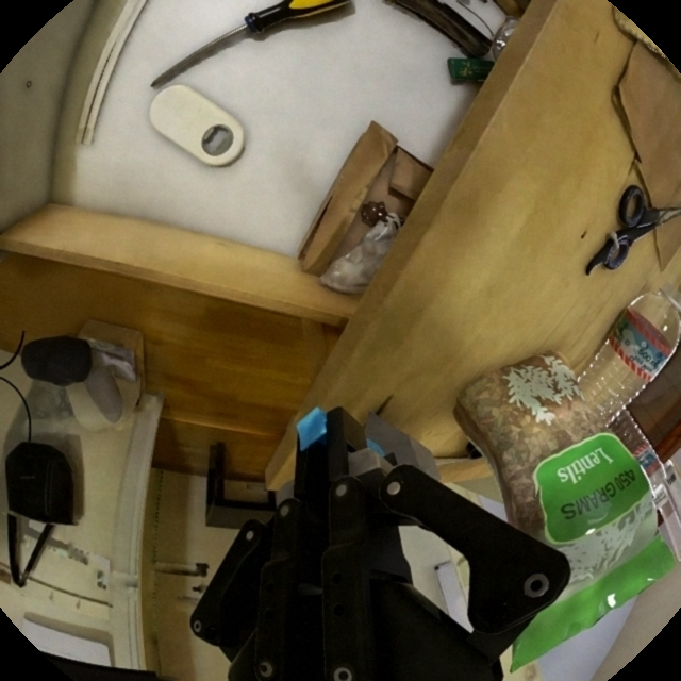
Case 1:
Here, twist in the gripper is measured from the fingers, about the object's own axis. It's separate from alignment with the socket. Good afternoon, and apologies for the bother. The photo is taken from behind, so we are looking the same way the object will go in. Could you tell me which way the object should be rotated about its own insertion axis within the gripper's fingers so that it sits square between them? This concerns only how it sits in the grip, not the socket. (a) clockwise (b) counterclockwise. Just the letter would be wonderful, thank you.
a
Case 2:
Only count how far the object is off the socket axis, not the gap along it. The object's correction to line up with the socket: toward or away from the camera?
Toward
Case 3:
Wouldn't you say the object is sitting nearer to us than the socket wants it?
No
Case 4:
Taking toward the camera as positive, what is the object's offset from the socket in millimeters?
-2.7 mm
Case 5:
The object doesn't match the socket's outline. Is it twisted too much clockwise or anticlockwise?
anticlockwise
